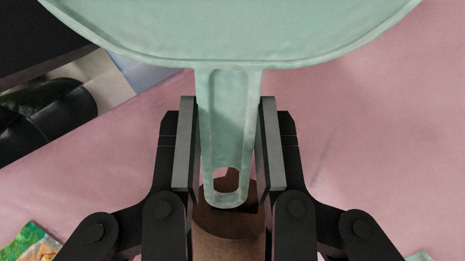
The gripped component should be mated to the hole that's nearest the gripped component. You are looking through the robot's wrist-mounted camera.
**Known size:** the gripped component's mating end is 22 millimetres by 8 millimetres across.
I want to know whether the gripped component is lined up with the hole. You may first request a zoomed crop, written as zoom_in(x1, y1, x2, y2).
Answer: zoom_in(90, 1, 350, 261)
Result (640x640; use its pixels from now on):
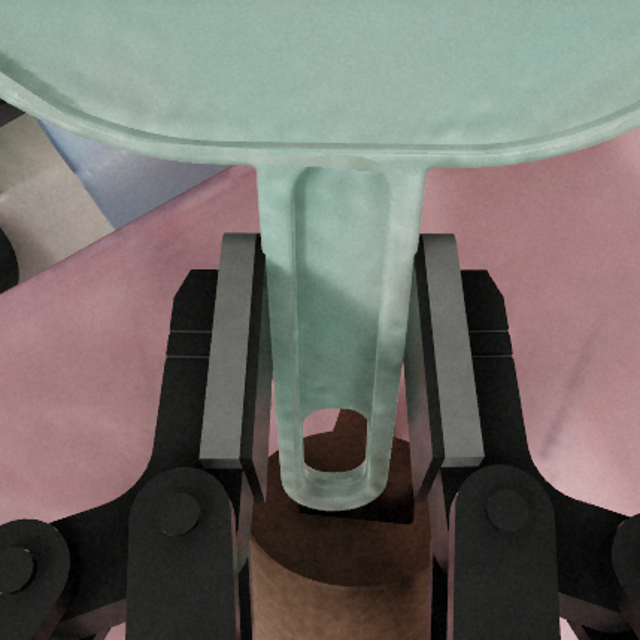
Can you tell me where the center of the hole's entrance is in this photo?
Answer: (353, 497)
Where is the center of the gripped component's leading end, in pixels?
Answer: (333, 497)
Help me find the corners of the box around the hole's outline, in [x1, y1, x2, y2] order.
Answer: [288, 472, 415, 525]
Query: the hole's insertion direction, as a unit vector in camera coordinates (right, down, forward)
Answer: [-0.03, 0.87, 0.49]
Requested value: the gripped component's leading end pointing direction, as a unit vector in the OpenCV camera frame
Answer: [-0.03, 0.77, 0.63]
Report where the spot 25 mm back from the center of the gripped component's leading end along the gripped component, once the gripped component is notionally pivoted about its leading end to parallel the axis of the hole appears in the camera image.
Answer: (335, 402)
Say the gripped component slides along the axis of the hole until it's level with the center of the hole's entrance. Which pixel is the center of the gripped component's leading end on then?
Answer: (333, 504)
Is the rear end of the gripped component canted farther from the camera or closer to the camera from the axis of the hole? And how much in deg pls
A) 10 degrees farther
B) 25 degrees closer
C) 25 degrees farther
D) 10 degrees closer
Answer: D
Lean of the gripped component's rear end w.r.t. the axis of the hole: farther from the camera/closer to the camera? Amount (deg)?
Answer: 10 degrees closer
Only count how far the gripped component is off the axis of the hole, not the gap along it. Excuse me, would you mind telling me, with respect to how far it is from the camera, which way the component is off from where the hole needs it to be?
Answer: Too near the camera
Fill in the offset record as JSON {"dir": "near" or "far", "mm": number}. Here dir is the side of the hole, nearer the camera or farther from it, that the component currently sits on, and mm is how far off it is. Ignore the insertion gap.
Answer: {"dir": "near", "mm": 2}
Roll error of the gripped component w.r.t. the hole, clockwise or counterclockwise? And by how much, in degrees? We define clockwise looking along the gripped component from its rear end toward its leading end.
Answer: 8 degrees counterclockwise
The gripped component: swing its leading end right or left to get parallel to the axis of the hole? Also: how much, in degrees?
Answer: 0 degrees
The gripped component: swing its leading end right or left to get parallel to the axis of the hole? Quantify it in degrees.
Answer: 0 degrees
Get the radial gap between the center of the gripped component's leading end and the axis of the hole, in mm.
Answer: 5
